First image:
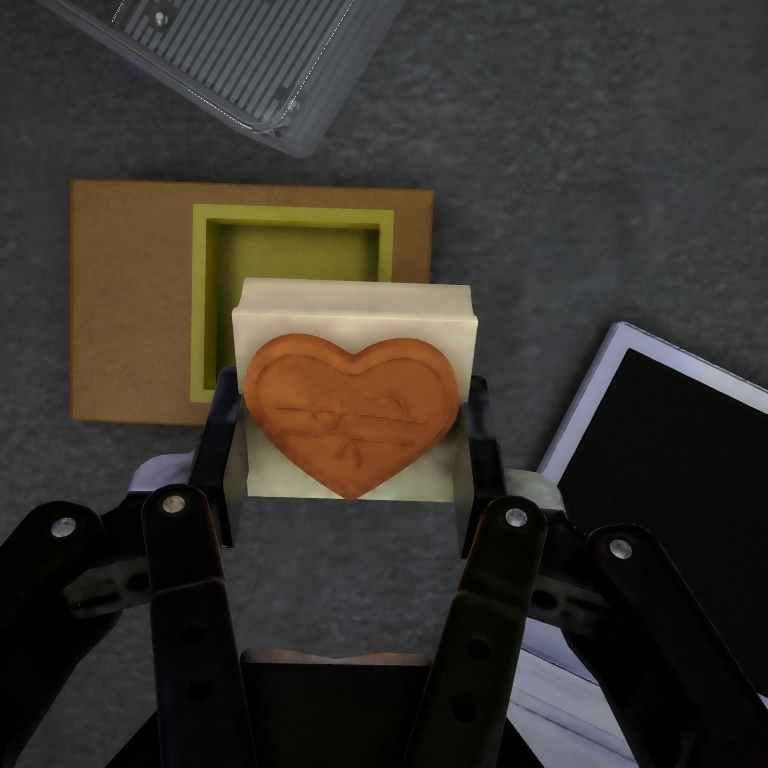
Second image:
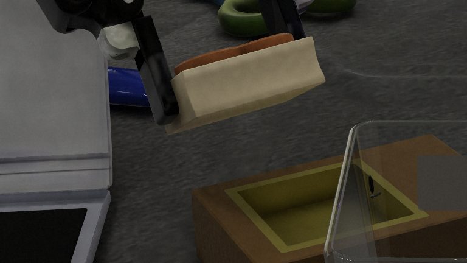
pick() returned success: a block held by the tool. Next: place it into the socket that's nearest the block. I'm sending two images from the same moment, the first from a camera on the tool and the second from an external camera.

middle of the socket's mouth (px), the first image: x=290, y=307
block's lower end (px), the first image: x=356, y=374
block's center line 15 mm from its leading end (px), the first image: x=353, y=409
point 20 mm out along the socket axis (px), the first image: x=277, y=306
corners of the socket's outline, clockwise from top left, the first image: x=206, y=217, x=379, y=223, x=373, y=396, x=203, y=389
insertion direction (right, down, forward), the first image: [0.04, -0.09, 1.00]
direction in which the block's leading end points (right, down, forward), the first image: [0.00, -0.55, 0.84]
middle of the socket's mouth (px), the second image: x=323, y=202
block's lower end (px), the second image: x=243, y=109
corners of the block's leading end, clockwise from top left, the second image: x=166, y=135, x=196, y=118, x=326, y=81, x=285, y=102
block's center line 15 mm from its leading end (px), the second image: x=232, y=71
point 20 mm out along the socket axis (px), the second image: x=320, y=155
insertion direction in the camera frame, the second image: [0.08, 0.92, 0.39]
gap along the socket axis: 38.1 mm
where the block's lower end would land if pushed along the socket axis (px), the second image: x=250, y=199
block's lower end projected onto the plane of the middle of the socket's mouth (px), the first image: x=366, y=365
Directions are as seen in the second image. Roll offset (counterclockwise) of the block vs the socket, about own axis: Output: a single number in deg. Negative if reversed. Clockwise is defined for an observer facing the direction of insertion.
-1
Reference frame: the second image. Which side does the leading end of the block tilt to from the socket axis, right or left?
right
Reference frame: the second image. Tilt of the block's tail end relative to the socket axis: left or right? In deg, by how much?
13° left
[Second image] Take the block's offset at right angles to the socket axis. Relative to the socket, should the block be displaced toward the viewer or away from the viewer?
Toward the viewer
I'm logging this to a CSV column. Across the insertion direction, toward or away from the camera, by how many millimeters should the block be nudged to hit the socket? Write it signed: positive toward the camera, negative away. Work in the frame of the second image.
6.6
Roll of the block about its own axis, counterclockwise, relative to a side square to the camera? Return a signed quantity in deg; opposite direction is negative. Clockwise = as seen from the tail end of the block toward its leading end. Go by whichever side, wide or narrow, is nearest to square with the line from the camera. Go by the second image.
+17
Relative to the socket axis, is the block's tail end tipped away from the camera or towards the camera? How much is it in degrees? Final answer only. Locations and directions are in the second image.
26° away
